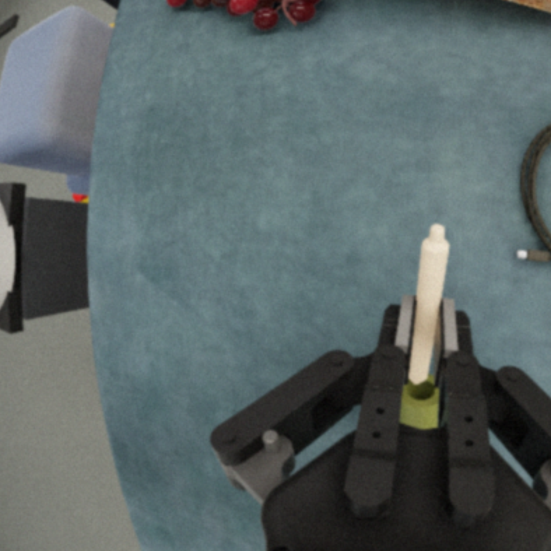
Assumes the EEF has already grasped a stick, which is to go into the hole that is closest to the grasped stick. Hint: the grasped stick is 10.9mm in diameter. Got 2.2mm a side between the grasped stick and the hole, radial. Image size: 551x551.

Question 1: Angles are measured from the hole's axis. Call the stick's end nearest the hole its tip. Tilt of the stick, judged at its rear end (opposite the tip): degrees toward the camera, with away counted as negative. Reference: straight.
7°
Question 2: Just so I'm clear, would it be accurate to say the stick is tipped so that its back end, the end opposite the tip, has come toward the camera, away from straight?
Yes
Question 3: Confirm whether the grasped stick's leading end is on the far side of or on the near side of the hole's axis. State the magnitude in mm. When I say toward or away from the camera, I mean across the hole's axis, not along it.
far side, 3.7 mm
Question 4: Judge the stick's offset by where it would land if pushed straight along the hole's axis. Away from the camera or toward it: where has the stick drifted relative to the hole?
Away from it
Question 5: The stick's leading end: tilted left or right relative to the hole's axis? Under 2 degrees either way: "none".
left
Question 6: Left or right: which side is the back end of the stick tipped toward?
Right
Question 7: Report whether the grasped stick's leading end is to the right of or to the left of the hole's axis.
left
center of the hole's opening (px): (421, 389)
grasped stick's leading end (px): (416, 382)
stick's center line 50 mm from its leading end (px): (425, 318)
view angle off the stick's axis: 37 degrees
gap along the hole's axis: 2.1 mm
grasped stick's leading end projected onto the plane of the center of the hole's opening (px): (416, 384)
